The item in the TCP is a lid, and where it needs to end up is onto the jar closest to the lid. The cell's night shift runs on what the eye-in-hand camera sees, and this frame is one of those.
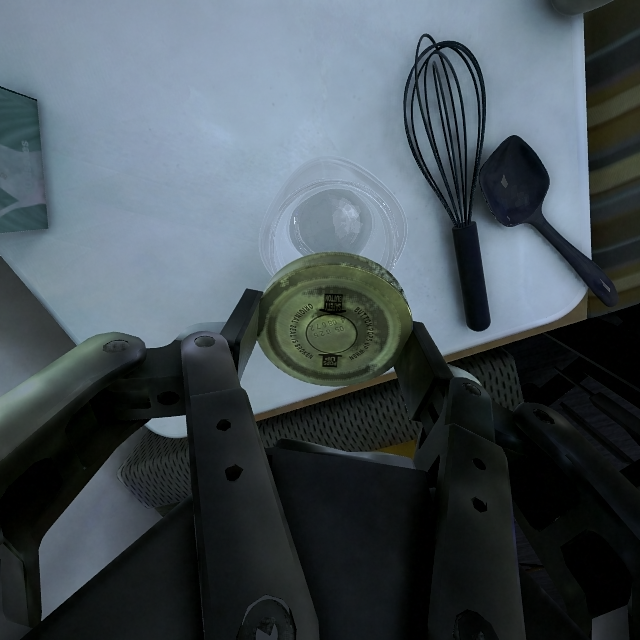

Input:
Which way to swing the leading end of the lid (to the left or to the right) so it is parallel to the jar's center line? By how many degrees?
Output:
left, 3 degrees
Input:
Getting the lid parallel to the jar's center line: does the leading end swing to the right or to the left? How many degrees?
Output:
left, 3 degrees
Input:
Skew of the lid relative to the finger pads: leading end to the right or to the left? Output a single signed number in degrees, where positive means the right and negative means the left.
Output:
0
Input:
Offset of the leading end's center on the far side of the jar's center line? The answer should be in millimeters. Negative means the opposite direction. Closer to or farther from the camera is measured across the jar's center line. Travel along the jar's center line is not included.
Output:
+27.6
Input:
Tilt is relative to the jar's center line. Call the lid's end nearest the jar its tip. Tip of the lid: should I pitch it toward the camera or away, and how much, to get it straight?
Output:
Away, 14°
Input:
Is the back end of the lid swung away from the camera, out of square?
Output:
Yes
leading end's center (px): (332, 320)
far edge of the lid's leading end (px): (336, 371)
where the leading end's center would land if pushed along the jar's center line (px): (332, 309)
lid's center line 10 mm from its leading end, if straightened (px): (332, 330)
